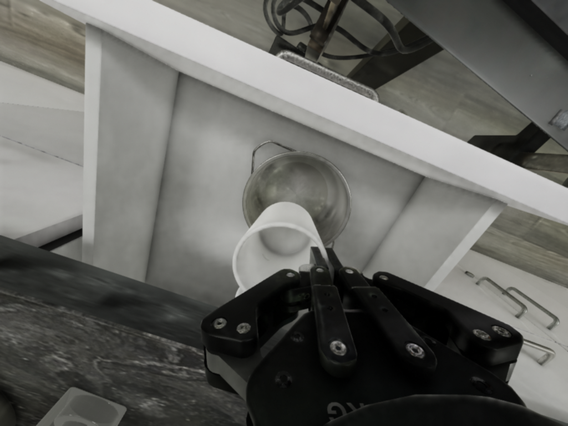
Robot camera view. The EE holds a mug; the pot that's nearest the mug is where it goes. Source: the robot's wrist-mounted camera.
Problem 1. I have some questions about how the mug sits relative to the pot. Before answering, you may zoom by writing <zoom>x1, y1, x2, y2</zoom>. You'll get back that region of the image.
<zoom>210, 170, 410, 370</zoom>
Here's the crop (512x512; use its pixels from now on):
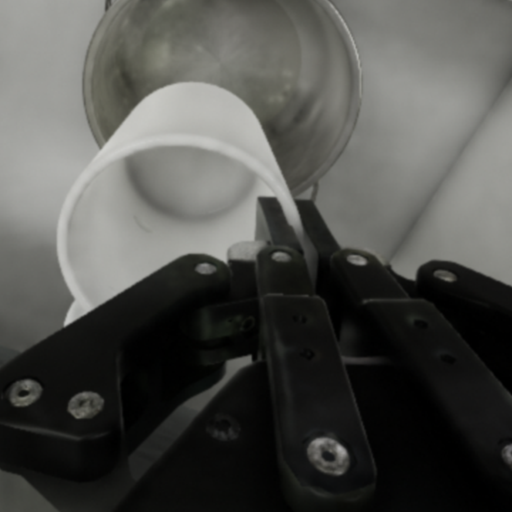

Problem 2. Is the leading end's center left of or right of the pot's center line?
left

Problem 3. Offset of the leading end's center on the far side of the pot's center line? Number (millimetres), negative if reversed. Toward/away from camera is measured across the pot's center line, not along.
+24.8

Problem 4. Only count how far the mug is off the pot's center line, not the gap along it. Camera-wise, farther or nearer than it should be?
Farther

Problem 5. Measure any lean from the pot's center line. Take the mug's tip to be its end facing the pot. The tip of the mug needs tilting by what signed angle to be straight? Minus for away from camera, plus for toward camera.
+5°

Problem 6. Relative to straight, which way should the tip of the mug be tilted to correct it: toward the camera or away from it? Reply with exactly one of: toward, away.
toward
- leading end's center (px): (192, 152)
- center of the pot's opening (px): (220, 97)
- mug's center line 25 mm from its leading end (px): (189, 174)
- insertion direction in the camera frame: [0.05, -0.36, 0.93]
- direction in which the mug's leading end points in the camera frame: [0.05, -0.27, 0.96]
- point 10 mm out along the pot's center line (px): (220, 105)
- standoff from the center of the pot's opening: 5.1 mm
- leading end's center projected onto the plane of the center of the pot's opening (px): (193, 147)
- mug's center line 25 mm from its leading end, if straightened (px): (189, 180)
